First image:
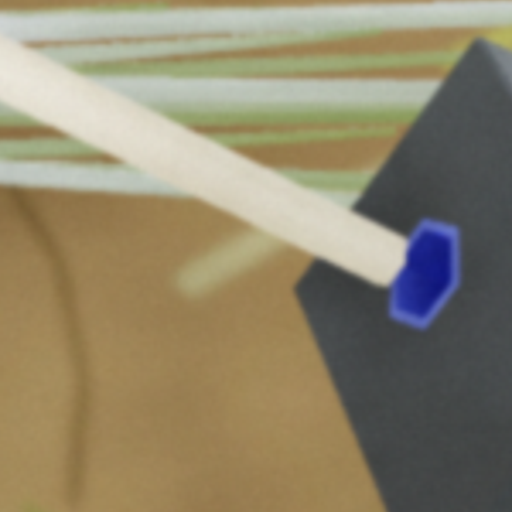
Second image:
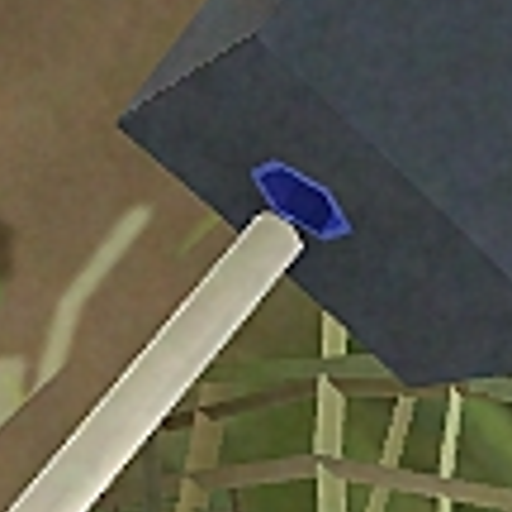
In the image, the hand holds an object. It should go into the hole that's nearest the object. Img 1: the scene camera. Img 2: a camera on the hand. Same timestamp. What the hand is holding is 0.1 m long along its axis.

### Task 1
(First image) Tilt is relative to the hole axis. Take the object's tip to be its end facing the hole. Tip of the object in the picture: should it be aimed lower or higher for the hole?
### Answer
higher

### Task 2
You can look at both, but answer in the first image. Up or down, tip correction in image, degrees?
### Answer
Up 4°

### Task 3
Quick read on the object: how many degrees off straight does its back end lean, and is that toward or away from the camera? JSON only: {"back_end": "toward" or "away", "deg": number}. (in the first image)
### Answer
{"back_end": "away", "deg": 4}
